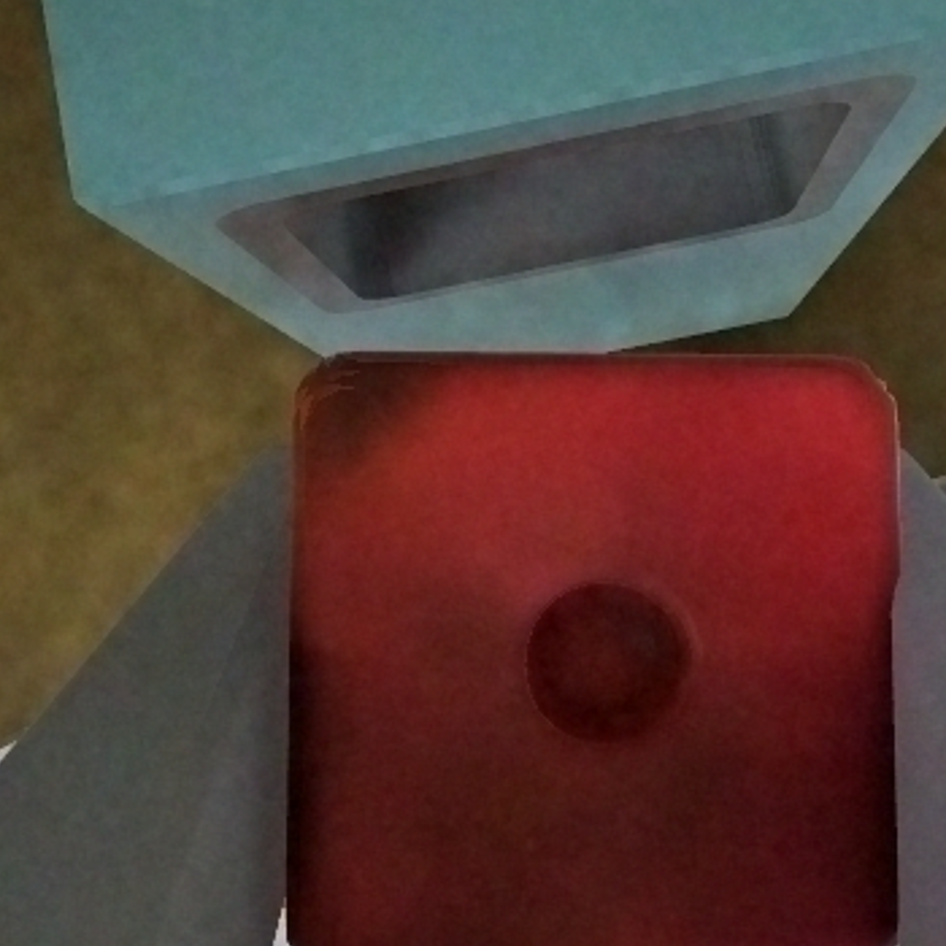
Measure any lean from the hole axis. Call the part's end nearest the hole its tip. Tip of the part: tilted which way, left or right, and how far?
11° to the right
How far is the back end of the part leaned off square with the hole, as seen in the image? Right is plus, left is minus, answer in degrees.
-11°
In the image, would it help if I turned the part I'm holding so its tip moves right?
No
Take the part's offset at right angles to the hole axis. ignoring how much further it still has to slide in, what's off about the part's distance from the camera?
it's too close
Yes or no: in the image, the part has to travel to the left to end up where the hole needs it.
No
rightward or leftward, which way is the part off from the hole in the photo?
leftward
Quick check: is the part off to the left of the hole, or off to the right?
It's off to the left.
